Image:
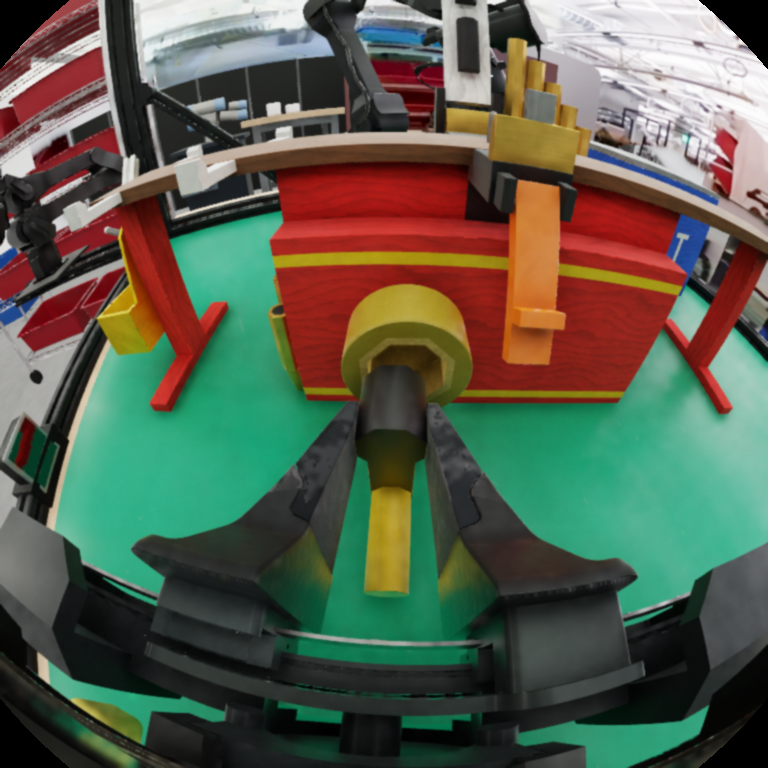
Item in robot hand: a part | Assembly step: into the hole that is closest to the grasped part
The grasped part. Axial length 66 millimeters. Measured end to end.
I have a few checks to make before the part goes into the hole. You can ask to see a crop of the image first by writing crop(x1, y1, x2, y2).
crop(200, 280, 520, 600)
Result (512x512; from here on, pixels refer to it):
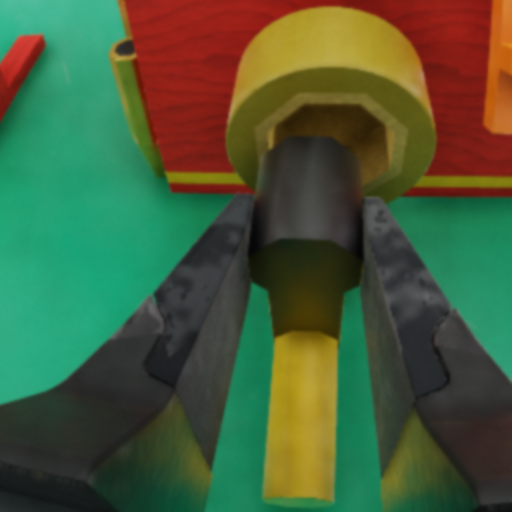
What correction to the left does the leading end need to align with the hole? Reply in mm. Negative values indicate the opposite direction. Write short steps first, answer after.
Leading end at (310, 171), hole at (330, 151)
Gap along the axis ≈ 2.7 mm
Pushed straight in, it lands at (310, 162)
Its miss has a component of 20.0 px to the left
Scale that way ≈ 4.43 px/mm
Offset = 20.0 / 4.43 = 4.5 mm
So: -4.5
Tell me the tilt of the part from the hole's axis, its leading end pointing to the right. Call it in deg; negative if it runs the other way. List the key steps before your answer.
Leading end at (310, 171)
50 mm back along its center line: (299, 383)
If it were straight, that would be at (303, 384)
The difference has a component of 3.8 px to the left
At about 5.84 px/mm, that's 3.8 / 5.84 = 0.7 mm
Its tail end leans asin(0.7 / 50) = 1° that way, so its leading end points to the right
So: 1
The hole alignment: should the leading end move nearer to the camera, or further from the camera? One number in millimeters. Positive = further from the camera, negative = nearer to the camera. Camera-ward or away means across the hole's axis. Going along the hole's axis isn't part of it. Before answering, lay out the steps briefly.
Leading end at (310, 171), hole at (330, 151)
Gap along the axis ≈ 2.7 mm
Pushed straight in, it lands at (310, 162)
Its miss has a component of 11.8 px further from the camera
Scale that way ≈ 3.1 px/mm
Offset = 11.8 / 3.1 = 3.8 mm
So: -3.8
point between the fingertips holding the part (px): (308, 213)
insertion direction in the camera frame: [0.04, -0.73, 0.69]
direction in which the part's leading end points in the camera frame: [0.05, -0.72, 0.69]
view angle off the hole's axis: 45 deg
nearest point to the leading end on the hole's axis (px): (331, 159)
